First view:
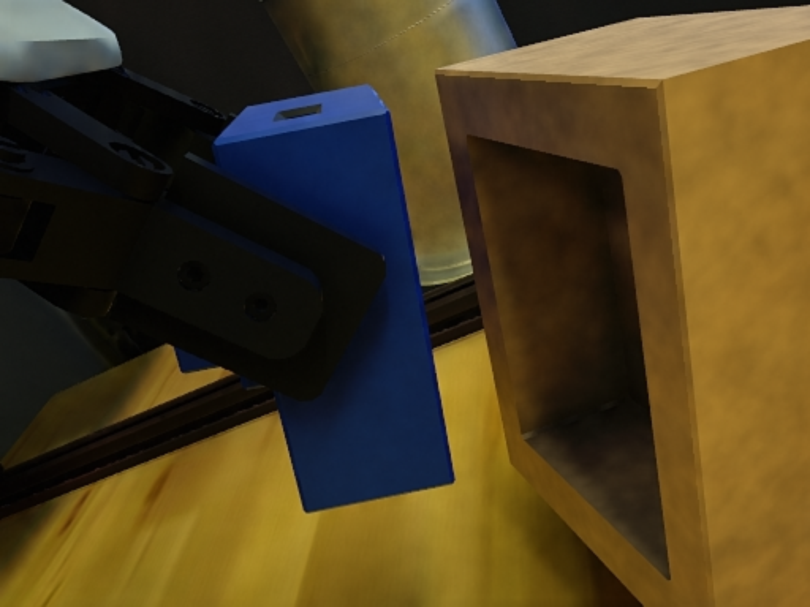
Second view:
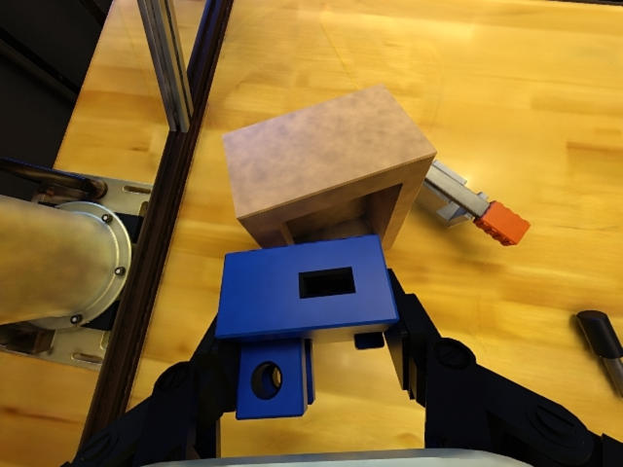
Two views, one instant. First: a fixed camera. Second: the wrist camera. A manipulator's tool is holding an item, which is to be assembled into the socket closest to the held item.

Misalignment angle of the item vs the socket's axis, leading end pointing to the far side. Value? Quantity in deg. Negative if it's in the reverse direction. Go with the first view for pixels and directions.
-11
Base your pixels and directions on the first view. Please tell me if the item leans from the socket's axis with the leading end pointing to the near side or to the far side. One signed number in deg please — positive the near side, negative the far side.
11
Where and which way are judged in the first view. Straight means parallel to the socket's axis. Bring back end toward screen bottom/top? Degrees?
Toward screen bottom, 7°
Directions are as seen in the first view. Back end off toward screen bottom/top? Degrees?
Toward screen top, 7°
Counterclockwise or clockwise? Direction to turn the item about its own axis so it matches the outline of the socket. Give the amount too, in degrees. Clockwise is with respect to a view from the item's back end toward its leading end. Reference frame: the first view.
1° clockwise
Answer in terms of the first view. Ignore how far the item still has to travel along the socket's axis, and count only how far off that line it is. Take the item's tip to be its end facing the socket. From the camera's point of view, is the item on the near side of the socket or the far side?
The far side.
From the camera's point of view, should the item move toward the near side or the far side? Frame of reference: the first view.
Toward the near side.
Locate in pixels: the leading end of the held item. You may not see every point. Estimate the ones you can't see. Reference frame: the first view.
(410, 267)
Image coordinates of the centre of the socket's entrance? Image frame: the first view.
(559, 338)
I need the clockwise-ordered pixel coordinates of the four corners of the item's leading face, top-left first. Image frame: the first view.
(371, 83), (389, 107), (456, 486), (423, 368)
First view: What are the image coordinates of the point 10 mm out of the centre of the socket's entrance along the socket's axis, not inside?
(516, 352)
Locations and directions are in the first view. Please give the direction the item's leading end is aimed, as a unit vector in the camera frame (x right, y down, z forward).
[0.98, -0.19, 0.03]
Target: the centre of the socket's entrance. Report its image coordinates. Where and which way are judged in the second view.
(341, 238)
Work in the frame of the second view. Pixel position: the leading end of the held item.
(312, 274)
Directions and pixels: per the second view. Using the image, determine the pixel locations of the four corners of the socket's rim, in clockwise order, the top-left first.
(276, 224), (403, 182), (380, 246), (303, 272)
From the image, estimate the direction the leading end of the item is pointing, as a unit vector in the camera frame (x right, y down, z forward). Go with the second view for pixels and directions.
[-0.07, -0.87, 0.49]
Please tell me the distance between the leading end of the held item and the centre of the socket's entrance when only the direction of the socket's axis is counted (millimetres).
22
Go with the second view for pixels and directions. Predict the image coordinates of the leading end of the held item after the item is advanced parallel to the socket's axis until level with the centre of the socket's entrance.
(301, 239)
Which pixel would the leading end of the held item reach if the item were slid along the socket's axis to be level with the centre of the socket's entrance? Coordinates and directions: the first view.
(498, 239)
